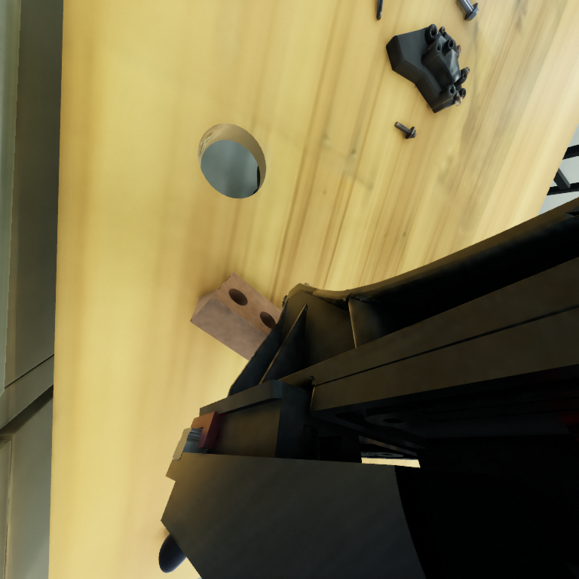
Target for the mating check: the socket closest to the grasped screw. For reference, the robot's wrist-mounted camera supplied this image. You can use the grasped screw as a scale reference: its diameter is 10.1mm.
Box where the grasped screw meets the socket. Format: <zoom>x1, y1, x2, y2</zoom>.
<zoom>220, 250, 320, 350</zoom>
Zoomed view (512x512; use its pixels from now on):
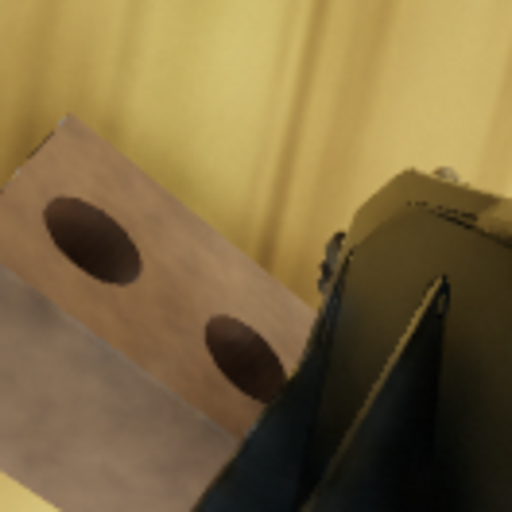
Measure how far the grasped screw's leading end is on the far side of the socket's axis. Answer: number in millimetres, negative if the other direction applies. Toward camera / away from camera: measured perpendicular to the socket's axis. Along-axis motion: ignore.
5.1
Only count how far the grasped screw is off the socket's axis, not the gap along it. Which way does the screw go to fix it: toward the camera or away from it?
Toward the camera, 5.1 mm.
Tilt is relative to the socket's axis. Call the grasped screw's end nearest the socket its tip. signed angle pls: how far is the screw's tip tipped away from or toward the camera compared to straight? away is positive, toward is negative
+14°
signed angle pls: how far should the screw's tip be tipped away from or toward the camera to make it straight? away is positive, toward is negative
-14°
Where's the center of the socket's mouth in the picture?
[247, 358]
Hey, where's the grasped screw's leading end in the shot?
[326, 290]
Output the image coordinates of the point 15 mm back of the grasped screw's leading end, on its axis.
[391, 230]
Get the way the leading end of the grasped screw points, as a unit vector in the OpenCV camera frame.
[-0.61, 0.60, 0.52]
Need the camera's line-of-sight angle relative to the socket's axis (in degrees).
61
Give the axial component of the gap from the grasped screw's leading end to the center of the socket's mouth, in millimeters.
14.2
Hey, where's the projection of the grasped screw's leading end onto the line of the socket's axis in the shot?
[313, 296]
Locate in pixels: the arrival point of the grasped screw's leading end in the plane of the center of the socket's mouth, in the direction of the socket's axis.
[262, 350]
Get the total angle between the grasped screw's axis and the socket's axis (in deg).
14
